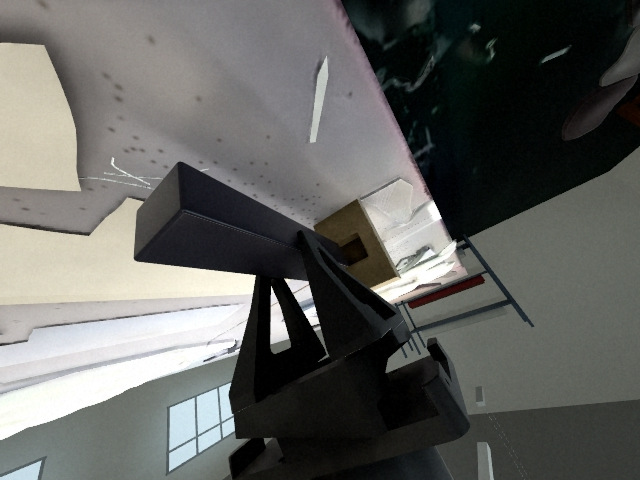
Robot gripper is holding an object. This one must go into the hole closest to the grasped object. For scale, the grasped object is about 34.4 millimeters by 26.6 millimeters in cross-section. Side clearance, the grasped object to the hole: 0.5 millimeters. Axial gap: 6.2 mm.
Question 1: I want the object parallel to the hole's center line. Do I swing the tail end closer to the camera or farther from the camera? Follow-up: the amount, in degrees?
0 deg
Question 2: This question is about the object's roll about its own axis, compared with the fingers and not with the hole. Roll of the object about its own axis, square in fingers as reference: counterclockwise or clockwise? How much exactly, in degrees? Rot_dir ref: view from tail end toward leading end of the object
clockwise, 2 deg
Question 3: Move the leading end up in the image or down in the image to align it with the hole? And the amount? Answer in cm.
up, 1.7 cm
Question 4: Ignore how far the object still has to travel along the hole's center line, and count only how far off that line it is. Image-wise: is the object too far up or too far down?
Too far down
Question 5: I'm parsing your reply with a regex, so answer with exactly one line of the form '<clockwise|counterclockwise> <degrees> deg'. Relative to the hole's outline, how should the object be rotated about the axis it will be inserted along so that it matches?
clockwise 4 deg
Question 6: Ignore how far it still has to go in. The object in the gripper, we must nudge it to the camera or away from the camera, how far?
To the camera, 11 mm.
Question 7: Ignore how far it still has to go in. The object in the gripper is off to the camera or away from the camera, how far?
Away from the camera, 11 mm.
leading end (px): [329, 263]
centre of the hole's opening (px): [347, 252]
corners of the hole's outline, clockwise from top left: [328, 248], [357, 231], [369, 256], [337, 272]
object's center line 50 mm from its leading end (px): [300, 254]
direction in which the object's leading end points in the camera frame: [0.50, 0.24, 0.83]
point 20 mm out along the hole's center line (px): [338, 247]
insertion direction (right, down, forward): [0.50, 0.24, 0.83]
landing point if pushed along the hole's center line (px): [332, 263]
